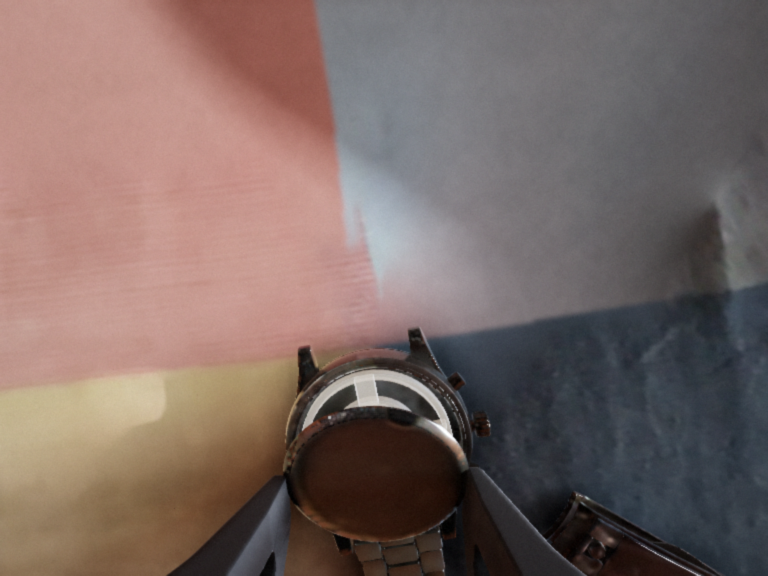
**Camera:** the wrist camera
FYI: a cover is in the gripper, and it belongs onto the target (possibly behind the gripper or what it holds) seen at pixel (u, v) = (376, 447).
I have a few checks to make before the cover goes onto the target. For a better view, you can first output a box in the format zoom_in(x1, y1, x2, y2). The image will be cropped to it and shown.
zoom_in(210, 266, 520, 576)
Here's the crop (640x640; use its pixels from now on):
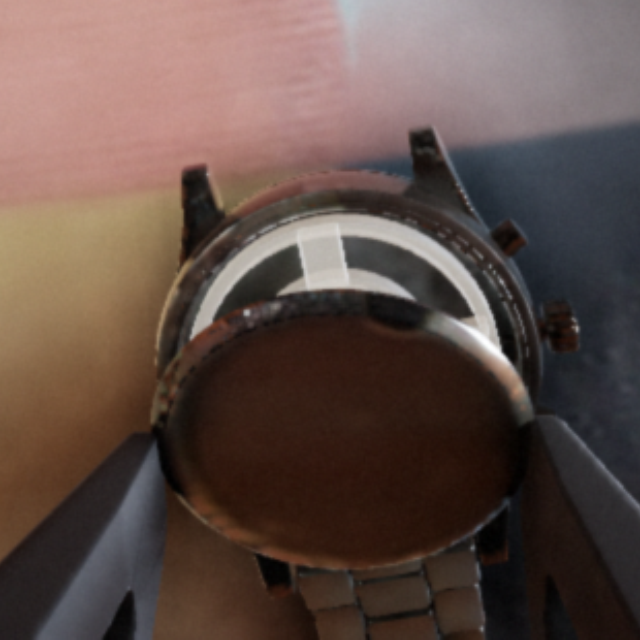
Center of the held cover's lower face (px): [342, 431]
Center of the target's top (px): [344, 374]
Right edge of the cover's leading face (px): [531, 438]
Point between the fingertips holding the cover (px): [343, 468]
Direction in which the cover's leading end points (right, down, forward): [0.02, -0.46, 0.89]
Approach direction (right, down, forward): [0.00, -0.16, 0.99]
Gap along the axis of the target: 10.6 mm
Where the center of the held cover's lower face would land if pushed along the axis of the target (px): [344, 382]

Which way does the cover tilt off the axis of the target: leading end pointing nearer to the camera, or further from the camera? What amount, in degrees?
18° nearer

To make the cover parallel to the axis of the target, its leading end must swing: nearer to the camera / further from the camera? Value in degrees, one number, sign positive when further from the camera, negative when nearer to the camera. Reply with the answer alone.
18

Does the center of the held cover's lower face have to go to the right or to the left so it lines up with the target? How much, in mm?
0.1 mm left

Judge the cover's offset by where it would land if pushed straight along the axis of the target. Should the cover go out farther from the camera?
No
